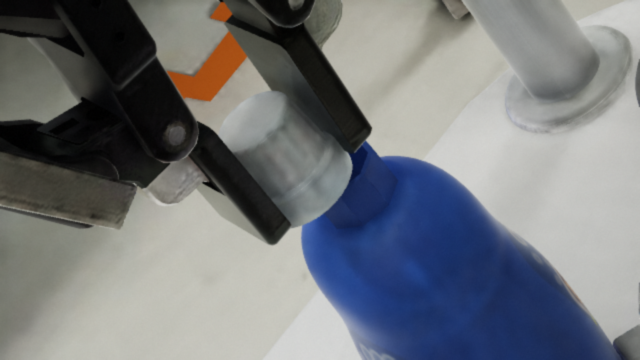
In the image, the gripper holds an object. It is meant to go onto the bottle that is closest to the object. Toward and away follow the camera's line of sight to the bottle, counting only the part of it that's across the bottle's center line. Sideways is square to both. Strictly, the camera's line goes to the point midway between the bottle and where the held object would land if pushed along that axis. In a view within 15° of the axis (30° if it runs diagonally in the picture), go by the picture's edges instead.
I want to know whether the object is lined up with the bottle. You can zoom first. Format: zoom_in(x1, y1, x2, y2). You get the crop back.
zoom_in(200, 70, 430, 300)
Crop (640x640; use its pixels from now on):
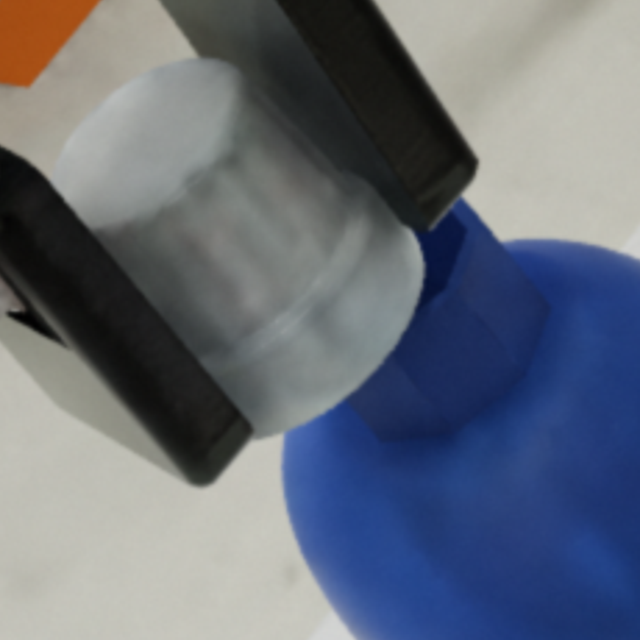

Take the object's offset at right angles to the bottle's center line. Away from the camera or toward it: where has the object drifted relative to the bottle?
Toward it

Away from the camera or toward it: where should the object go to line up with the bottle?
Away from it

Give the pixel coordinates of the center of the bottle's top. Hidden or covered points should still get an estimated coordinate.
(382, 270)

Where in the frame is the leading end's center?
(297, 329)

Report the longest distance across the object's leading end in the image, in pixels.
300 px

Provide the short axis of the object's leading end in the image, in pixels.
168 px

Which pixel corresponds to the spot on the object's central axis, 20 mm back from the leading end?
(166, 170)

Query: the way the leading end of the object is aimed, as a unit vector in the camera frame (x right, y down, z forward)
[0.52, 0.64, 0.57]

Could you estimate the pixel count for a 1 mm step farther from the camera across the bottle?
6.8

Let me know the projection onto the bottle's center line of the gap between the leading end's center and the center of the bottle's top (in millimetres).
5.0 mm

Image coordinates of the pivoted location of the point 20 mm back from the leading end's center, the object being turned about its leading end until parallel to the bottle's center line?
(166, 171)

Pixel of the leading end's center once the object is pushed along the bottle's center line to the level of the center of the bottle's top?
(329, 368)

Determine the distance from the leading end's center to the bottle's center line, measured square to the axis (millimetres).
10.5 mm
